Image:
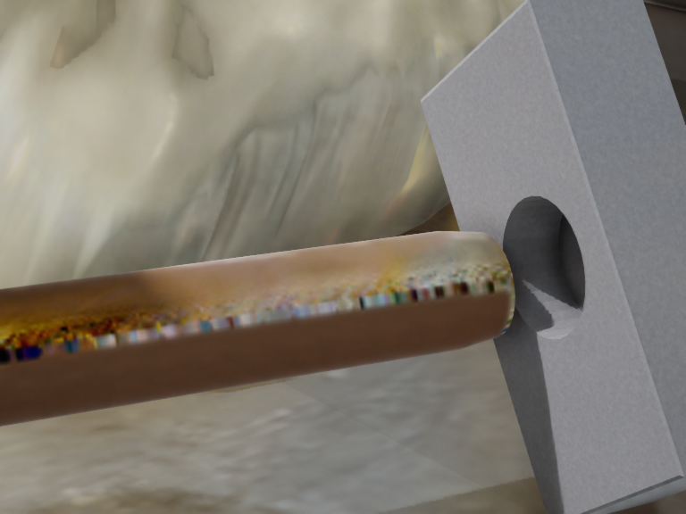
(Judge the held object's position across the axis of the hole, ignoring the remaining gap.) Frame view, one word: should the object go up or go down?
up
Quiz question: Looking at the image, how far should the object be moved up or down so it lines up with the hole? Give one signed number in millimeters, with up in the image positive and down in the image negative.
+1.6 mm
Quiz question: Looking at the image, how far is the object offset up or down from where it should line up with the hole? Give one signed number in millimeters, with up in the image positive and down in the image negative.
-1.6 mm
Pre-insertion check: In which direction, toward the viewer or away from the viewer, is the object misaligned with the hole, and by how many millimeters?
Away from the viewer, 19.5 mm
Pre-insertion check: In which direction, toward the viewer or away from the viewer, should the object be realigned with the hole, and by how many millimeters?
Toward the viewer, 19.5 mm
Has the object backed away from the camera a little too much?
Yes
